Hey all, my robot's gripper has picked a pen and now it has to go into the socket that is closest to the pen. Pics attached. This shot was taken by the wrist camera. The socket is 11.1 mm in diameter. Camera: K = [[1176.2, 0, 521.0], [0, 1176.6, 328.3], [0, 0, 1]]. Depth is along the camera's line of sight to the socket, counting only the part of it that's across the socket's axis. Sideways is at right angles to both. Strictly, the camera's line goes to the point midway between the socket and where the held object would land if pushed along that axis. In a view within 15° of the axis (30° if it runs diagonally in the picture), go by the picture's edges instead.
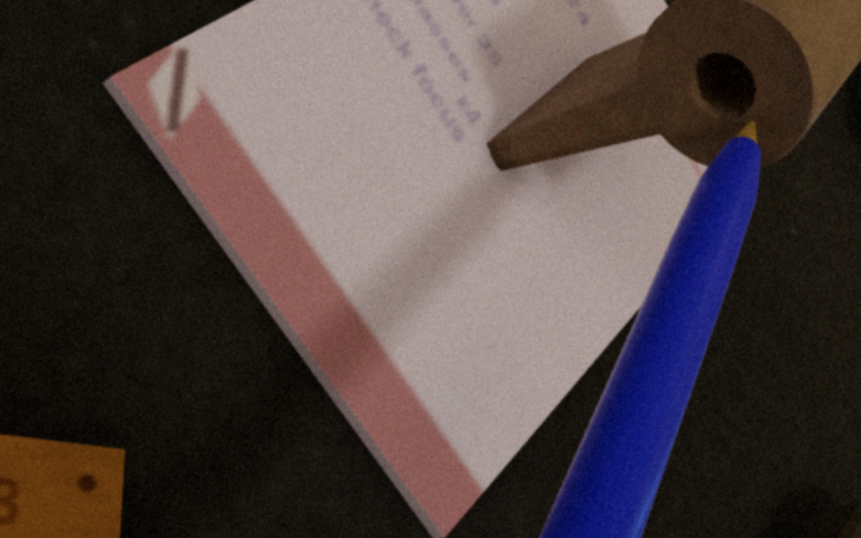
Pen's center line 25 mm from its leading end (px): (722, 198)
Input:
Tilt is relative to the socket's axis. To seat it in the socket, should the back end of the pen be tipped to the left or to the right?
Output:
left
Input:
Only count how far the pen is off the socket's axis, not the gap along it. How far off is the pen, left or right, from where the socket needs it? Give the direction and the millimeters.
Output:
7 mm right
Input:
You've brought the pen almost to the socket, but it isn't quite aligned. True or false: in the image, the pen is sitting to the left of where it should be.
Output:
False
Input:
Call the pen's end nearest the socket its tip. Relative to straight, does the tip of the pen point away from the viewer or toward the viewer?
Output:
away
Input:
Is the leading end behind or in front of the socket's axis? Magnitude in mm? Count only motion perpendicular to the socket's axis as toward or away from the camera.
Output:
1 mm behind
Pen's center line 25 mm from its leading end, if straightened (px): (690, 197)
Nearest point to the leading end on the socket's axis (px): (720, 87)
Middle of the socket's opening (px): (721, 86)
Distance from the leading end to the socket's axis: 7 mm
